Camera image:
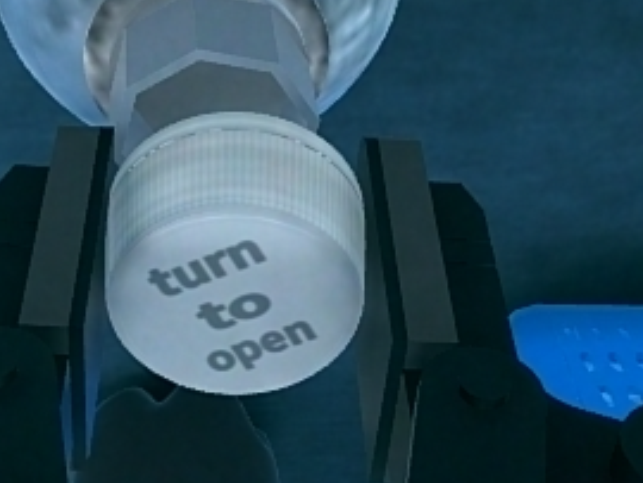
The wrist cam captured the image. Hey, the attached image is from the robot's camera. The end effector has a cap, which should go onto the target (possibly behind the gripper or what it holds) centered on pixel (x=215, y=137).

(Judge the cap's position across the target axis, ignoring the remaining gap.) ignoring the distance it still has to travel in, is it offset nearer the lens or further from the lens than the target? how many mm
further from the lens, 8 mm
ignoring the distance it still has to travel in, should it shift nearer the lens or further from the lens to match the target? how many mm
nearer the lens, 8 mm
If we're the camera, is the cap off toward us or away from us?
away from us
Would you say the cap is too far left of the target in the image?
No
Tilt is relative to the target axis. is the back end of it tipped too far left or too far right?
left
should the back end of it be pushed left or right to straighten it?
right
